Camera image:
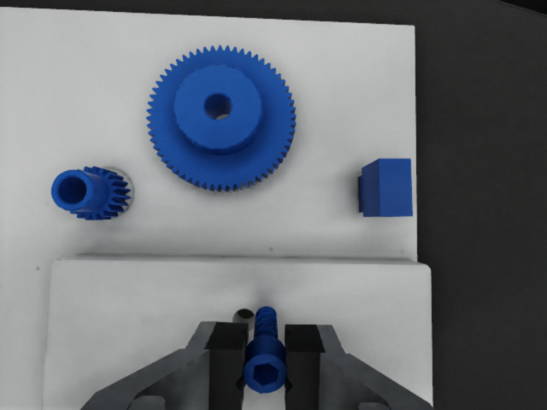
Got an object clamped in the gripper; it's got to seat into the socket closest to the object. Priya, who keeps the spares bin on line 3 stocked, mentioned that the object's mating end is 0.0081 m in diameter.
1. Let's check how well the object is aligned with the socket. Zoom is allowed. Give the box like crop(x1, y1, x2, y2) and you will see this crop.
crop(220, 260, 340, 380)
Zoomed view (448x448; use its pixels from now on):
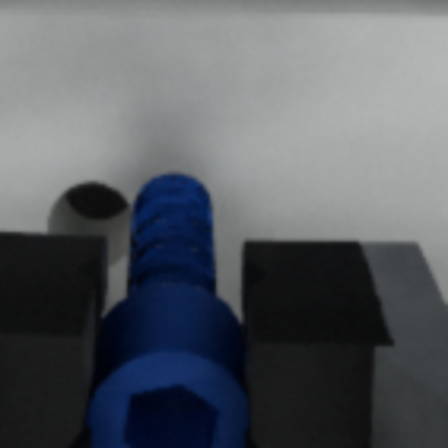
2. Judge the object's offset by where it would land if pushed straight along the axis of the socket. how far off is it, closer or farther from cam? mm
closer, 4 mm
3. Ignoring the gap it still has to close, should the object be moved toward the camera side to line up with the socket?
No
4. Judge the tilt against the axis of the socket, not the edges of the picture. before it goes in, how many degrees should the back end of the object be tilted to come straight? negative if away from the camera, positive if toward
+13°
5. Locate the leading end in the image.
(172, 206)
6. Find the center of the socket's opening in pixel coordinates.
(91, 227)
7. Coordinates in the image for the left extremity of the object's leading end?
(132, 202)
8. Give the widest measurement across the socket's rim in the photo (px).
88
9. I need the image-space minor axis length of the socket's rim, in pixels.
85
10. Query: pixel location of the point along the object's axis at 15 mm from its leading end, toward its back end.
(171, 305)
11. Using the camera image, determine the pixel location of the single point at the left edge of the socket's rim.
(48, 223)
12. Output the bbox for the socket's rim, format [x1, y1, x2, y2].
[48, 183, 133, 270]
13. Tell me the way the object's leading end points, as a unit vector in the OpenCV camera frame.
[-0.02, -0.17, 0.99]
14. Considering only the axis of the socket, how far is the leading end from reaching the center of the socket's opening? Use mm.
2 mm
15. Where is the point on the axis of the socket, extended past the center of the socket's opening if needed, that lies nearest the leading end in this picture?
(89, 236)
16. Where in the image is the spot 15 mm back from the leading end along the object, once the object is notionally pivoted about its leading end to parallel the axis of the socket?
(173, 268)
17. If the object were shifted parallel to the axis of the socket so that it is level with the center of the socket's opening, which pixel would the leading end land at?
(172, 197)
